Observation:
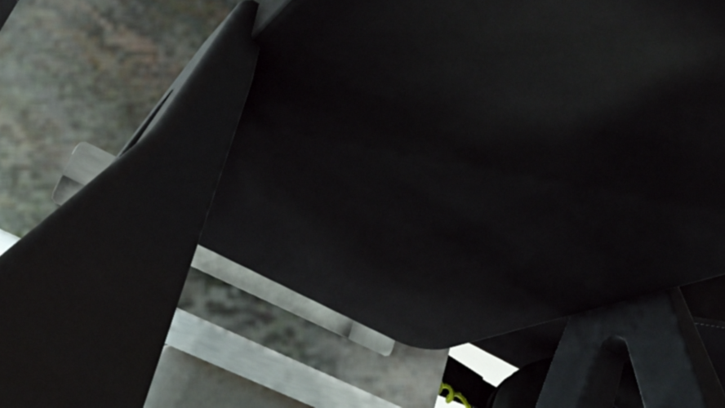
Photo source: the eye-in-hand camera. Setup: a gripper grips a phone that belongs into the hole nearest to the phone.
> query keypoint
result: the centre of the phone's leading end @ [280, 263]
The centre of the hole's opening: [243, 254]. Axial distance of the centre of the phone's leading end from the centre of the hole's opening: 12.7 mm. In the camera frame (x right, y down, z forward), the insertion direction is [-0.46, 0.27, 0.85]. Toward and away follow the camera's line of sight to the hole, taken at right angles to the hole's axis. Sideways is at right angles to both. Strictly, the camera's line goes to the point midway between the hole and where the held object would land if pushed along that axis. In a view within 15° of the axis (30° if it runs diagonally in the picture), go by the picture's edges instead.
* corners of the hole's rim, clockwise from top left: [79, 138], [406, 300], [389, 358], [48, 199]
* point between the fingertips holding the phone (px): [453, 151]
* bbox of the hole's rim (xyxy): [48, 138, 406, 358]
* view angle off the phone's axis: 31 degrees
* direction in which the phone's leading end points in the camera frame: [-0.52, 0.33, 0.79]
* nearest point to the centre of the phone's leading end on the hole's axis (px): [265, 242]
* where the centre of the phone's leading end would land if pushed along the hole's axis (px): [256, 274]

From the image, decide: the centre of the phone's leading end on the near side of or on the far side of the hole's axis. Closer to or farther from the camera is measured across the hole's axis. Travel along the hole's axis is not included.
far side

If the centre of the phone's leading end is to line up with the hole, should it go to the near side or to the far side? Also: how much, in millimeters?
near side, 0.8 mm

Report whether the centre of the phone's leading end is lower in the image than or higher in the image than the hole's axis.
lower

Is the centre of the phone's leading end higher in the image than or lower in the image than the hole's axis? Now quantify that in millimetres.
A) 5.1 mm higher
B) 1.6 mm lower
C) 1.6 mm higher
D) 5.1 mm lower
D

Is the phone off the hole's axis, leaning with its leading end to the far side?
no
